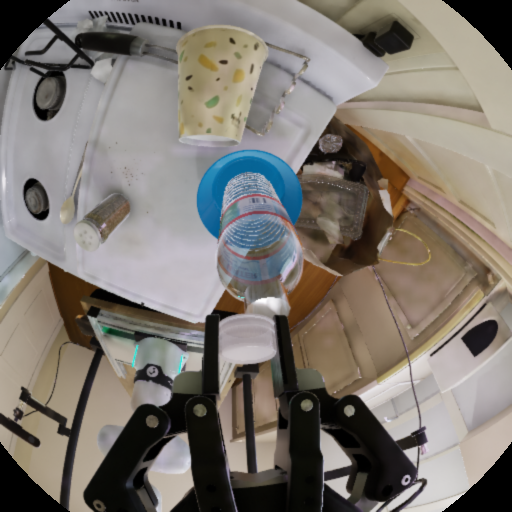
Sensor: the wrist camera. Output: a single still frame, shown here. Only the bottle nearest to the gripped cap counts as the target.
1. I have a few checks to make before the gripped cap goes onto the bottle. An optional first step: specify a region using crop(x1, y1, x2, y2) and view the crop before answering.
crop(150, 260, 290, 400)
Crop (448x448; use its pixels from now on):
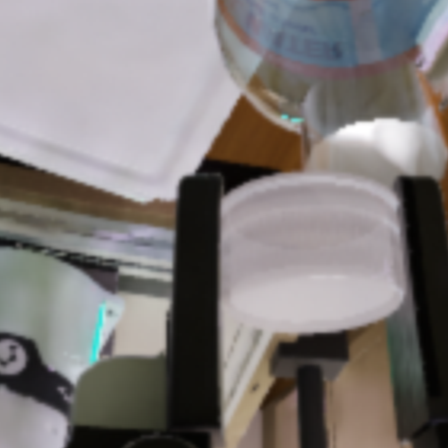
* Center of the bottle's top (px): (377, 170)
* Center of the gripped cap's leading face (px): (307, 217)
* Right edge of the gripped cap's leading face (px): (401, 208)
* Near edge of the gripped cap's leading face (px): (298, 170)
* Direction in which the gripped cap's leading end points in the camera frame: [-0.08, -0.70, 0.71]
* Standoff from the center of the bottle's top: 11 mm
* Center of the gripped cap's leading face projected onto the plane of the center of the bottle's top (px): (305, 162)
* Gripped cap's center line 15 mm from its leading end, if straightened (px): (312, 302)

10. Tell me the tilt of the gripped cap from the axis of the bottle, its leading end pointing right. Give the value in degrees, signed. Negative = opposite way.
0

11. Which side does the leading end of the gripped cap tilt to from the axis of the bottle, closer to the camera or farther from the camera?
Closer

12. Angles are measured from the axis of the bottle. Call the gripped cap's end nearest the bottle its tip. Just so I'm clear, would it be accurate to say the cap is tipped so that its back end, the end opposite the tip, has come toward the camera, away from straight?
No

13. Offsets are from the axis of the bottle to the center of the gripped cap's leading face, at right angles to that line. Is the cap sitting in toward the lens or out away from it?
in

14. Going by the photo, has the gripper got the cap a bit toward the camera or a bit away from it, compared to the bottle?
A bit toward the camera, 4 mm.
